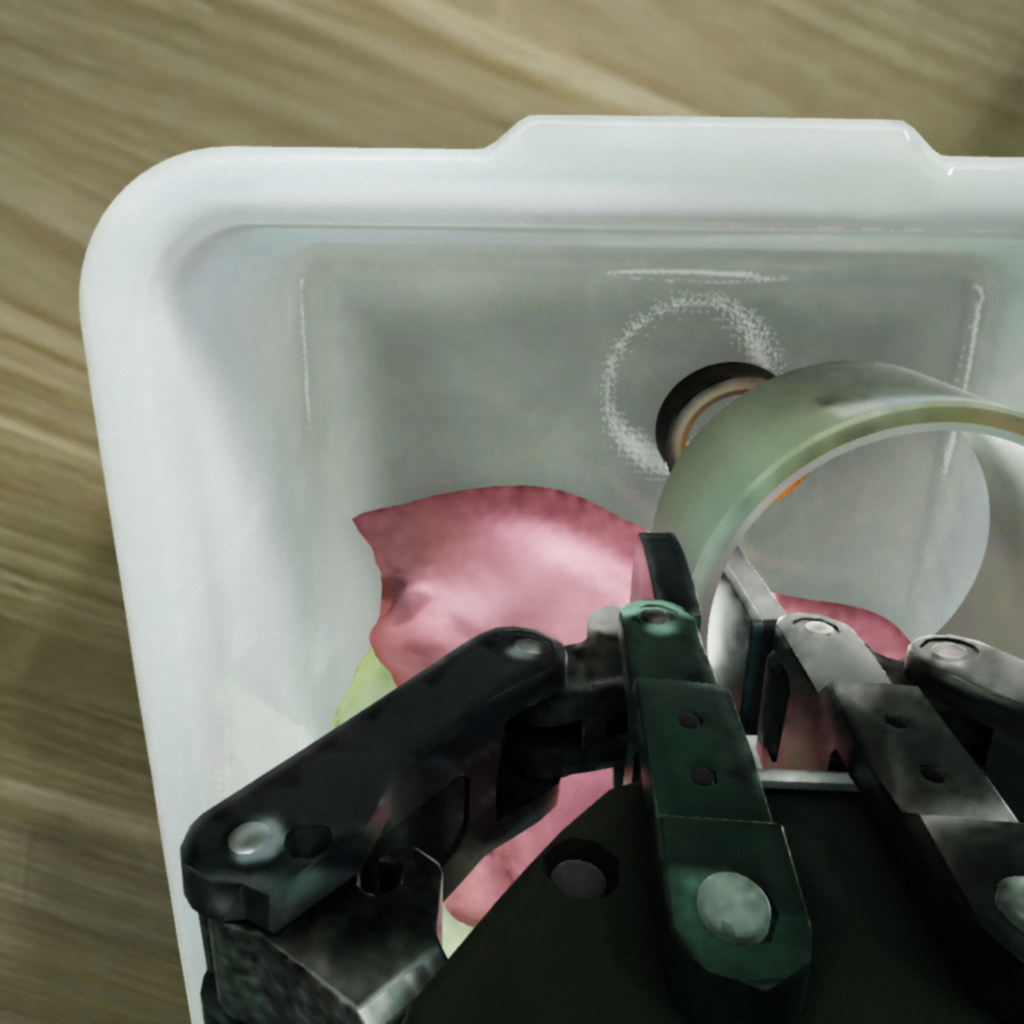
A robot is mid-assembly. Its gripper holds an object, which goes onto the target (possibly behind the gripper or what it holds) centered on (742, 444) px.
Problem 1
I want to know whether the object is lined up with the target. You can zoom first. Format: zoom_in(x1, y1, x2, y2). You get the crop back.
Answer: zoom_in(414, 300, 1024, 910)
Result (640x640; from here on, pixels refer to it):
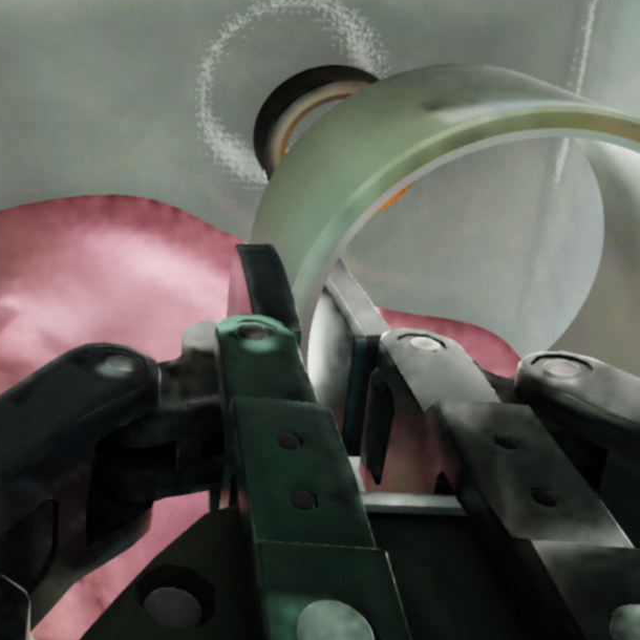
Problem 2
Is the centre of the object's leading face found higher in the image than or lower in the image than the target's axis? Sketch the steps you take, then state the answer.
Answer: Leading end at (434, 254), target at (344, 151)
Gap along the axis ≈ 65.5 mm
Pushed straight on, it lands at (361, 172)
Its miss has a component of 20.9 px toward the bottom of the picture
Scale that way ≈ 3.25 px/mm
Offset = 20.9 / 3.25 = 6.4 mm
Final answer: lower
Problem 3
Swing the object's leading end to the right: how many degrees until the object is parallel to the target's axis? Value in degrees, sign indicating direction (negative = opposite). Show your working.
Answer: Leading end at (434, 254)
30 mm back along its center line: (485, 311)
If it were straight, that would be at (485, 312)
The difference has a component of 0.4 px to the left
At about 5.19 px/mm, that's 0.4 / 5.19 = 0.1 mm
Its rear end leans asin(0.1 / 30) = 0° that way
Final answer: 0
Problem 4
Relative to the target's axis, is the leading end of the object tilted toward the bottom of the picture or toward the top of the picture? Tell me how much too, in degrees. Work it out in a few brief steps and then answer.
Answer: Leading end at (434, 254)
30 mm back along its center line: (485, 311)
If it were straight, that would be at (485, 312)
The difference has a component of 1.6 px toward the top of the picture
At about 4.71 px/mm, that's 1.6 / 4.71 = 0.3 mm
Its rear end leans asin(0.3 / 30) = 1° that way, so its leading end points toward the bottom of the picture
Final answer: down, 1°
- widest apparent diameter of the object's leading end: 391 px
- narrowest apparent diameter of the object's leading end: 341 px
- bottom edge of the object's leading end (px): (411, 420)
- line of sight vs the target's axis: 21°
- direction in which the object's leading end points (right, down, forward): [0.03, -0.33, 0.94]
